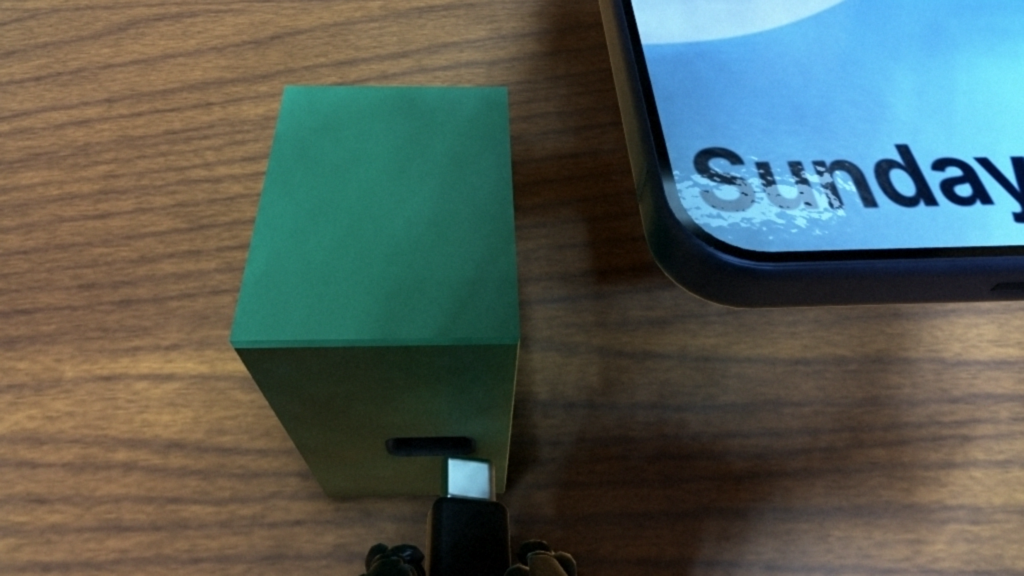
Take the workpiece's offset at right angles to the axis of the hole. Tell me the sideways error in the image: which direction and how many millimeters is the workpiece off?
Right, 5.7 mm
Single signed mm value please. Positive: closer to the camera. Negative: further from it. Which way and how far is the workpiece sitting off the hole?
1.7
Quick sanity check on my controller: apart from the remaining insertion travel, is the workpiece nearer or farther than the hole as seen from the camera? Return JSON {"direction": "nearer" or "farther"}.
{"direction": "nearer"}
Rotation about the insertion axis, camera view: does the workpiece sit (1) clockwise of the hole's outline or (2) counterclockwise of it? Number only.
1
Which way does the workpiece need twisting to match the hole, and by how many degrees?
Counterclockwise, 15°
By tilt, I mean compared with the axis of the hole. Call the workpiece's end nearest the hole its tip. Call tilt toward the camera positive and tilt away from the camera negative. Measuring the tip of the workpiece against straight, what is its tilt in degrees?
-10°
